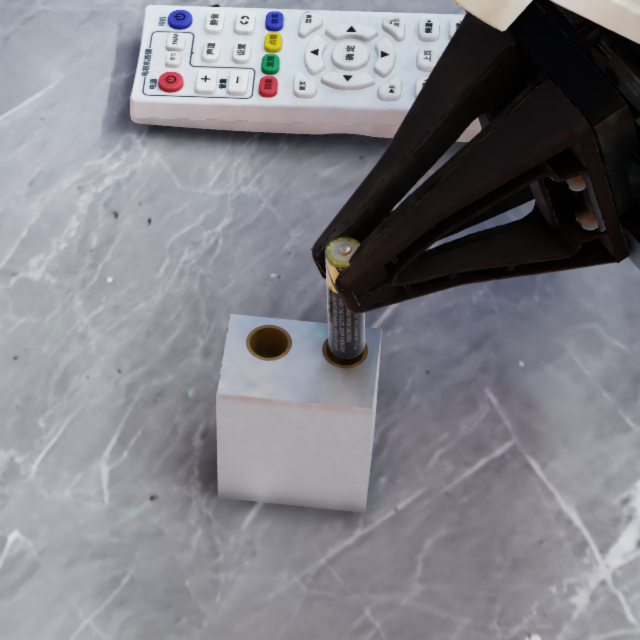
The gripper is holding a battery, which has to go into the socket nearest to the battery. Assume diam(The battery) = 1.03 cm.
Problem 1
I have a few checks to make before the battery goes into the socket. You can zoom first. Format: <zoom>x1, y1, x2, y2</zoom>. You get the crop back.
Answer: <zoom>310, 270, 420, 380</zoom>
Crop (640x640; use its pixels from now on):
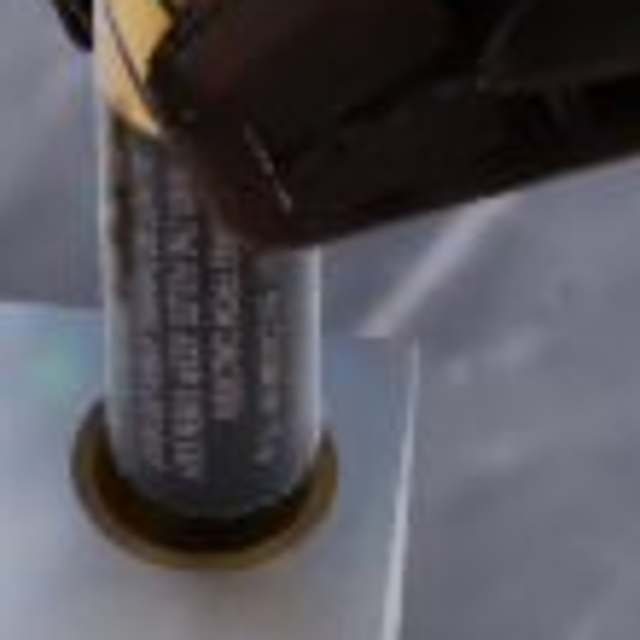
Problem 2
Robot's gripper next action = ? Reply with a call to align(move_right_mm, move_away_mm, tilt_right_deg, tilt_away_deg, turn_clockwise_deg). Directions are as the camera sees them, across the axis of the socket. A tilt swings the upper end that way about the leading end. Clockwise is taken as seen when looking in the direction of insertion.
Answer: align(-0.4, 0.1, 3, 3, 0)
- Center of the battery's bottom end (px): (215, 437)
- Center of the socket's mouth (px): (204, 466)
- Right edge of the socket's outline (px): (316, 472)
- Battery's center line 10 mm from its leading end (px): (212, 316)
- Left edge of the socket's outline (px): (92, 460)
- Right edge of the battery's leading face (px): (321, 440)
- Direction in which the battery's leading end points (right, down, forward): [0.03, 0.59, 0.81]
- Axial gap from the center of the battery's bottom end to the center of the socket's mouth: 2 mm
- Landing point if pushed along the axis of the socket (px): (213, 468)
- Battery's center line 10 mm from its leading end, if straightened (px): (222, 308)
